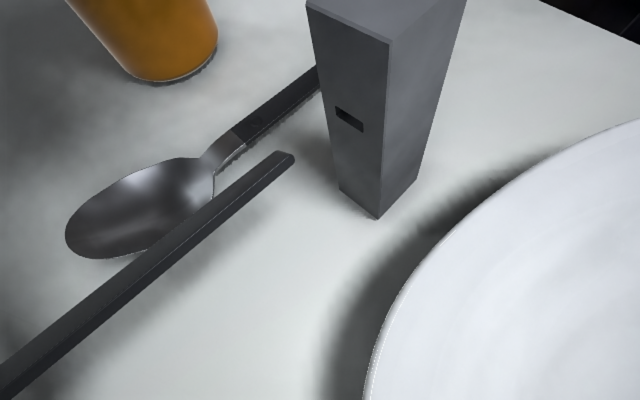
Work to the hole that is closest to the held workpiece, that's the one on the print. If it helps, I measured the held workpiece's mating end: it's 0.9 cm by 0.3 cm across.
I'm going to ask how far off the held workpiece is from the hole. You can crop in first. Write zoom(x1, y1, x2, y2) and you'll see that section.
zoom(170, 30, 390, 250)
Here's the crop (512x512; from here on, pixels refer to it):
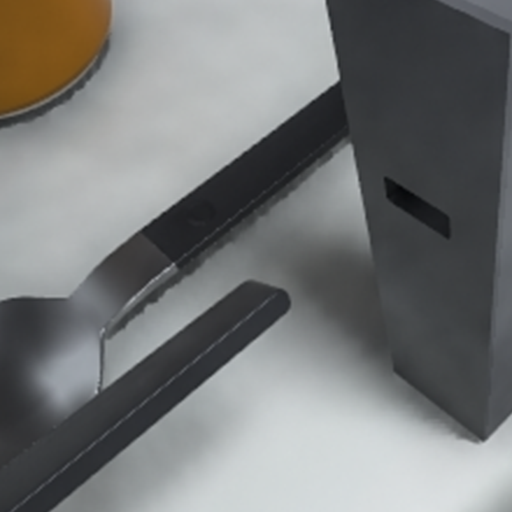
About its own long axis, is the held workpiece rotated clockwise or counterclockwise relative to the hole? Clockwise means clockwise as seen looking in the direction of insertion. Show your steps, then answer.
Across its leading end, its midline runs from (268, 278) to (281, 298)
Matched to the hole, that would run from (272, 280) to (277, 296)
So it's rolled about 30° counterclockwise
Final answer: Counterclockwise
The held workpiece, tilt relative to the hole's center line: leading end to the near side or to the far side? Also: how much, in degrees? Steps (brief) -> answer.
If it were straight, the held workpiece would be seen about 75° from end-on
It's seen about 73° from end-on
Its rear end leans 75 - 73 = 2° to the near side, so its leading end points to the far side
Final answer: Far side, 2°
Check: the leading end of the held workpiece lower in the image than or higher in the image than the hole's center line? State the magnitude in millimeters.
Higher, 4.1 mm
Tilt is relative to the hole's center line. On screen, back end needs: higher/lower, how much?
Lower, 3°
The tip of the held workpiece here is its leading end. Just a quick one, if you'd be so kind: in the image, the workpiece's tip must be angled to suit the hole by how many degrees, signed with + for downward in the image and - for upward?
-3°
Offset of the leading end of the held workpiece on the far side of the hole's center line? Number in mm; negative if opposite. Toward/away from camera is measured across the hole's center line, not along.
+3.3
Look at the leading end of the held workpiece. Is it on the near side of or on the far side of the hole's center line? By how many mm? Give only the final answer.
Far side, 3.3 mm
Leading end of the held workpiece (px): (274, 288)
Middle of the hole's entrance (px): (416, 207)
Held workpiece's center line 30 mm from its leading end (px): (57, 462)
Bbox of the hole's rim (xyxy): [383, 174, 450, 241]
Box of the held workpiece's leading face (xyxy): [252, 273, 298, 305]
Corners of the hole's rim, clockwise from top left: (383, 174), (450, 216), (450, 241), (386, 199)
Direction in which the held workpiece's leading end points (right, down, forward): [0.72, -0.64, 0.27]
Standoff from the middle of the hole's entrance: 18.5 mm
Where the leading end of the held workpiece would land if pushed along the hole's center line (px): (385, 189)
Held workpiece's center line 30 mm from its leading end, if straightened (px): (69, 472)
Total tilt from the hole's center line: 4°
